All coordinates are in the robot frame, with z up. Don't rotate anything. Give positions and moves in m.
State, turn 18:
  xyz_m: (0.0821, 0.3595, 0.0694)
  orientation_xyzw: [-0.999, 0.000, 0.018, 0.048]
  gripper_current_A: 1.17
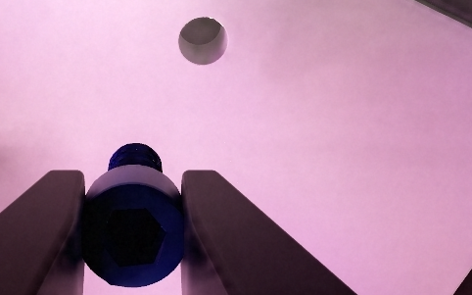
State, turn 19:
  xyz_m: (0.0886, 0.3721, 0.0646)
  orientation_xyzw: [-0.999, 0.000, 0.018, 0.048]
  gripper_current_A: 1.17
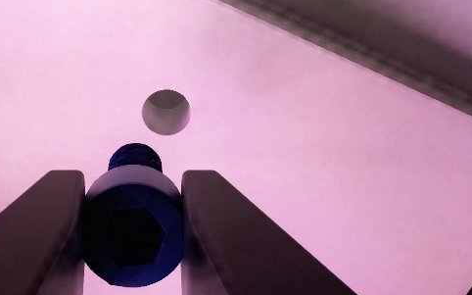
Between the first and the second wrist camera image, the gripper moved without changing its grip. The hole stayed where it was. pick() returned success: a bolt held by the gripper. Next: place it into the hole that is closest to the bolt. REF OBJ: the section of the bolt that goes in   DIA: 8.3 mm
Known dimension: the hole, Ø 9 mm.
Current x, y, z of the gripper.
(0.0886, 0.3721, 0.0646)
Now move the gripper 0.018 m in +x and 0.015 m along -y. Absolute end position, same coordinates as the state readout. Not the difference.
(0.1066, 0.3571, 0.0646)
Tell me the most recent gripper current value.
1.17 A
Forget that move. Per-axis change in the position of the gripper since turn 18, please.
(0.0065, 0.0126, -0.0048)
